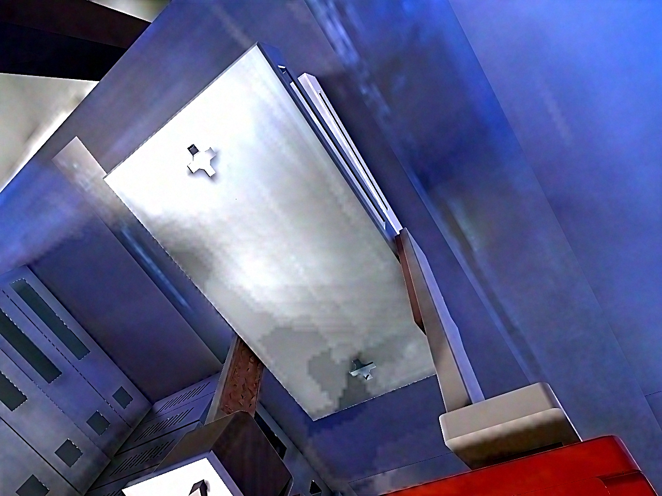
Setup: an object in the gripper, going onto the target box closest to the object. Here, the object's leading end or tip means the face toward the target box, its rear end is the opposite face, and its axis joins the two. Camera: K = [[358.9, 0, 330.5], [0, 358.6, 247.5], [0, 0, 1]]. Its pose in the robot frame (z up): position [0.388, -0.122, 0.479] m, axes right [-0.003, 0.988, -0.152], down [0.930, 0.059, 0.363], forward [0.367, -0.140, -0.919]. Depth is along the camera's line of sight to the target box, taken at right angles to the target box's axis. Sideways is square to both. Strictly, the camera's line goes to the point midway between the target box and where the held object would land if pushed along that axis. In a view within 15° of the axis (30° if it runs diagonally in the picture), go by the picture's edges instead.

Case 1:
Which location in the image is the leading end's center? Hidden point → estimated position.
(303,249)
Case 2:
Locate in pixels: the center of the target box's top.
(316,244)
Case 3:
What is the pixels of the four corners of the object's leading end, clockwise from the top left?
(140,166), (278,48), (457,327), (321,385)
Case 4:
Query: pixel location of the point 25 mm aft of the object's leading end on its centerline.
(292,271)
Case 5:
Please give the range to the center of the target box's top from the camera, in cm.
21.7 cm
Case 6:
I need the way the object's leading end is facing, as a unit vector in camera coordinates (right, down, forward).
[0.14, -0.40, 0.90]
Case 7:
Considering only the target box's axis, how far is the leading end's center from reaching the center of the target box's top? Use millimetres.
26.4 mm
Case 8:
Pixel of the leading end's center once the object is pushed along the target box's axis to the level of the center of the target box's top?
(313,233)
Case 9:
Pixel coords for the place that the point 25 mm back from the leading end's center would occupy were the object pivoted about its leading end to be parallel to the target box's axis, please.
(292,269)
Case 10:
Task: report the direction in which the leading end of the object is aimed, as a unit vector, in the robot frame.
[-0.04, -0.01, -1.00]
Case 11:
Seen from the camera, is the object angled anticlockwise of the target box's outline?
Yes
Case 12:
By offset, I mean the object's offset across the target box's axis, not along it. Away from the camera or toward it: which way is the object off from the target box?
toward
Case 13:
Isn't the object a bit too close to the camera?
Yes
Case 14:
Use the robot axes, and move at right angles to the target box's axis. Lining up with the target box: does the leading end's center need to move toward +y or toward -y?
+y
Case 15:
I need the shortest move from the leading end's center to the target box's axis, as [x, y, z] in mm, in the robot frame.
[7.2, 1.4, 0.0]
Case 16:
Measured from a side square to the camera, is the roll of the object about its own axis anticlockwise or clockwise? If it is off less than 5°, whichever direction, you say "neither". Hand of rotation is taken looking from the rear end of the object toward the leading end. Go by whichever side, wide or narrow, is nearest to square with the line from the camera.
Clockwise
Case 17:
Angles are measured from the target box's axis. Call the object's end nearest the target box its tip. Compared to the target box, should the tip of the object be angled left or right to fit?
Right.
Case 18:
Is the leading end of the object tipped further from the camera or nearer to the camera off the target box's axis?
Nearer
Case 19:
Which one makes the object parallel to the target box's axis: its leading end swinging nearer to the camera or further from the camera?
Further
